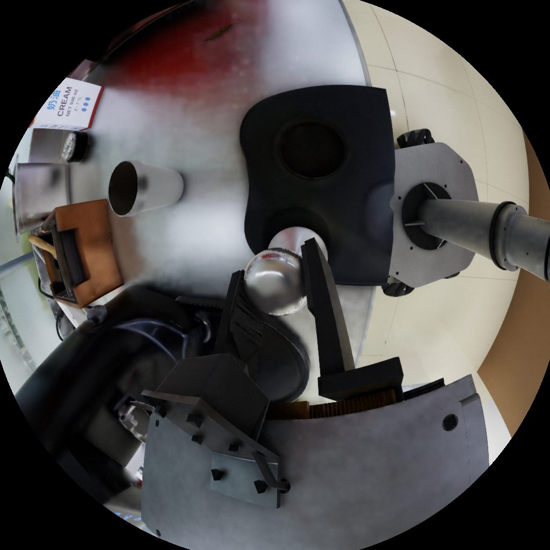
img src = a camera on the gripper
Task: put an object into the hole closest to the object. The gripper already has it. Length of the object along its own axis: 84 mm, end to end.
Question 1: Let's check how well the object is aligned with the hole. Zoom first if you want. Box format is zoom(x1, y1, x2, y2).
zoom(220, 180, 380, 340)
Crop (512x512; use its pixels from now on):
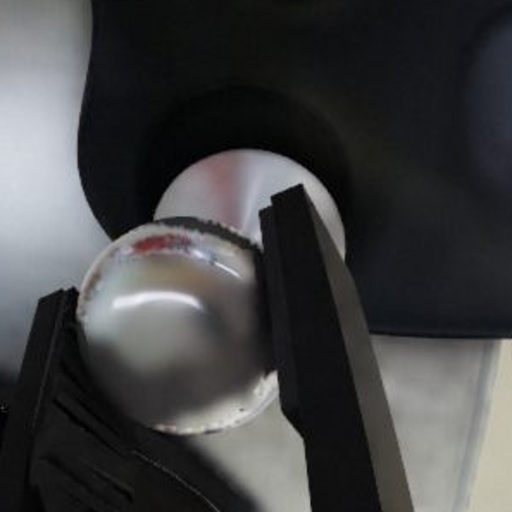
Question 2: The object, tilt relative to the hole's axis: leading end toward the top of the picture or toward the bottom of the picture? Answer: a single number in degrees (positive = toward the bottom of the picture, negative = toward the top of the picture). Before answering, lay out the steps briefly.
Leading end at [248, 245]
50 mm back along its center line: [211, 293]
If it were straight, that would be at [225, 303]
The difference has a component of 8.4 px toward the top of the picture
At about 4.16 px/mm, that's 8.4 / 4.16 = 2.0 mm
Its tail end leans asin(2.0 / 50) = 2° that way, so its leading end points toward the bottom of the picture
Answer: 2
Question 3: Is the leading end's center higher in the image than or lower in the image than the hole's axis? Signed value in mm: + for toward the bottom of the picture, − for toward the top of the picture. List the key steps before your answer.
Leading end at [248, 245], hole at [243, 190]
Gap along the axis ≈ 4.7 mm
Pushed straight in, it lands at [249, 241]
Its miss has a component of 51.1 px toward the bottom of the picture
Scale that way ≈ 3.21 px/mm
Offset = 51.1 / 3.21 = 15.9 mm
Answer: 15.9
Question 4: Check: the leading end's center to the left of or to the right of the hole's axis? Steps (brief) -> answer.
Leading end at [248, 245], hole at [243, 190]
Gap along the axis ≈ 4.7 mm
Pushed straight in, it lands at [249, 241]
Its miss has a component of 7.9 px to the right
Scale that way ≈ 3.29 px/mm
Offset = 7.9 / 3.29 = 2.4 mm
Answer: Right
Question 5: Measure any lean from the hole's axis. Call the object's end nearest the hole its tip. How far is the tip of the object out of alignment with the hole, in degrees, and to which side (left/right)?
4 degrees, right
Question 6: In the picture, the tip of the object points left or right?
right
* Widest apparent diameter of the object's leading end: 192 px
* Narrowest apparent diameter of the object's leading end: 184 px
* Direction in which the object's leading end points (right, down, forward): [0.27, -0.30, 0.91]
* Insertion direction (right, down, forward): [0.21, -0.35, 0.91]
